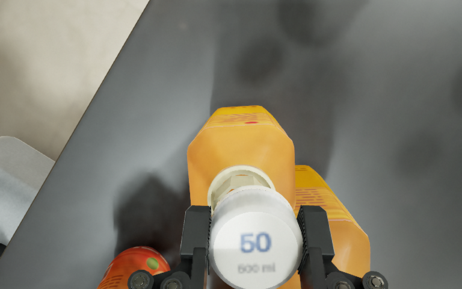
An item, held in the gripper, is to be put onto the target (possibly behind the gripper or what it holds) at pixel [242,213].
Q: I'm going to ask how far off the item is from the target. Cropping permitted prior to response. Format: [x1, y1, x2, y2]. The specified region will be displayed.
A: [180, 149, 320, 289]
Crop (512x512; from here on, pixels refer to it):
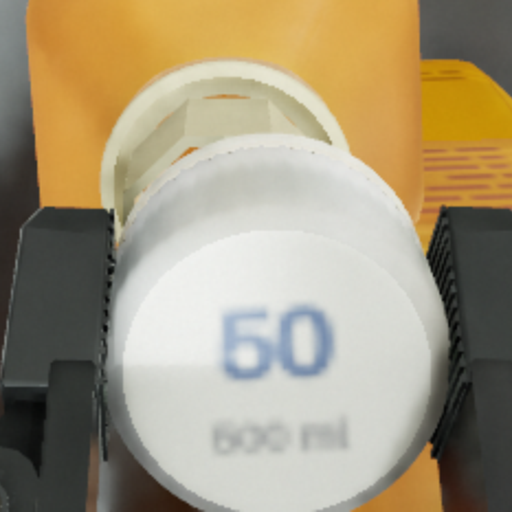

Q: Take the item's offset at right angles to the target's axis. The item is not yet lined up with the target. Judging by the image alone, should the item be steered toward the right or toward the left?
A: Toward the left

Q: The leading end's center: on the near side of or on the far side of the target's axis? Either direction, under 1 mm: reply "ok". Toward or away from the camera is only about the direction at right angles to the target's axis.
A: near side

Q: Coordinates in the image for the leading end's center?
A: (268, 281)

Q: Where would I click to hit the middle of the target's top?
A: (227, 236)

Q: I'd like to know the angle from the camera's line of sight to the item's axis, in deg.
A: 24

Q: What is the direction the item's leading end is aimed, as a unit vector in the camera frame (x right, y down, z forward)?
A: [0.02, -0.19, 0.98]

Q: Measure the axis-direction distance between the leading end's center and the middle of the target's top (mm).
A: 19.2

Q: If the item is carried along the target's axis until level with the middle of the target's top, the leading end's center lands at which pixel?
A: (263, 216)
